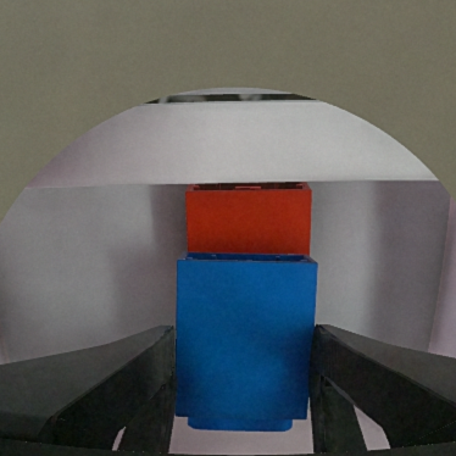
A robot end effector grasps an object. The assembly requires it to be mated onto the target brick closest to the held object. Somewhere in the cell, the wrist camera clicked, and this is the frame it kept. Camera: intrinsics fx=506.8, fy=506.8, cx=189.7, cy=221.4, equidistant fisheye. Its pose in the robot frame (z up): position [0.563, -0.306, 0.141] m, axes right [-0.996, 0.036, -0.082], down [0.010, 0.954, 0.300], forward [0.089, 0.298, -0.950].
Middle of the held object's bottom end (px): (243, 326)
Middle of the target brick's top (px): (249, 262)
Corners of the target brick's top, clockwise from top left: (184, 190), (313, 189), (306, 327), (190, 328)
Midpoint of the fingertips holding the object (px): (243, 354)
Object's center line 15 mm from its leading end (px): (244, 343)
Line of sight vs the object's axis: 15°
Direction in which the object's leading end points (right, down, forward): [0.08, -0.05, 1.00]
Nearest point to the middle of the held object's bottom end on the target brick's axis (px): (249, 273)
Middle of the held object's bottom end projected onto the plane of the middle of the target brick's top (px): (242, 314)
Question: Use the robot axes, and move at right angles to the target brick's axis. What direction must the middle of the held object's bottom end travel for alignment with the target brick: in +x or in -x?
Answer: -x
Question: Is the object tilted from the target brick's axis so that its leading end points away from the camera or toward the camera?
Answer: Away
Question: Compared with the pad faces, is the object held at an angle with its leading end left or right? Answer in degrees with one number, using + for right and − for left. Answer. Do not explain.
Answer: 0
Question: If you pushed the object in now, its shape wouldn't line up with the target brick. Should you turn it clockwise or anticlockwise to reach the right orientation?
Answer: Turn it anticlockwise.
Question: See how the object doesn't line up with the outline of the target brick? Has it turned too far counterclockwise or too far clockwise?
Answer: clockwise
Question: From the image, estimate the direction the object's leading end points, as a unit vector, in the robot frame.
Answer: [0.01, 0.25, -0.97]
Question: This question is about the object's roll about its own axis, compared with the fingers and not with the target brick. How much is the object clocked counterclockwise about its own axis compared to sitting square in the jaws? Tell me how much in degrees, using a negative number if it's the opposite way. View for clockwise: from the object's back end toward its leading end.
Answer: -2
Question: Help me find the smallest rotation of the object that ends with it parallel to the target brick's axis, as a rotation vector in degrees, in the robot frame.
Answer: [-14, 0, 0]
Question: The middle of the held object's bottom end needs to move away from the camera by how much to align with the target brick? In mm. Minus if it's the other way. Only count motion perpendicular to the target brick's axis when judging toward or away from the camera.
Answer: -15
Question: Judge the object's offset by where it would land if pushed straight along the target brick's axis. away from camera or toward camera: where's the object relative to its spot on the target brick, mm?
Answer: away from camera, 15 mm
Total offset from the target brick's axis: 15 mm
